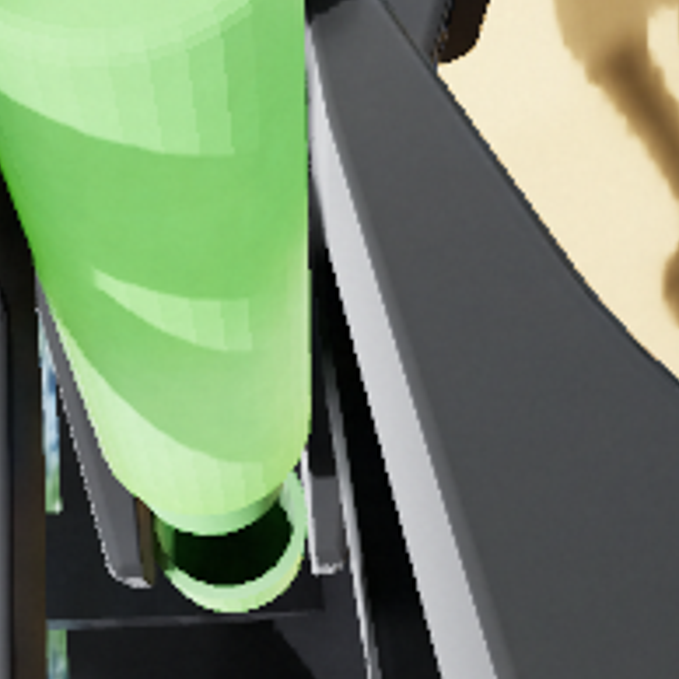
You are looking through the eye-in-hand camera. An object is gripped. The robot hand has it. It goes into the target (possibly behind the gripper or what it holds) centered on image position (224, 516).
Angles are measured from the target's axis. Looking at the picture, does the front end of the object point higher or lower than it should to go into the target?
lower
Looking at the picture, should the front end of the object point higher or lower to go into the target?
higher
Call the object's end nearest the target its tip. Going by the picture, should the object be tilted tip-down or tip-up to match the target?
tip-up
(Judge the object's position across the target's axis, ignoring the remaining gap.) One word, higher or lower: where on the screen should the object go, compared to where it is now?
lower
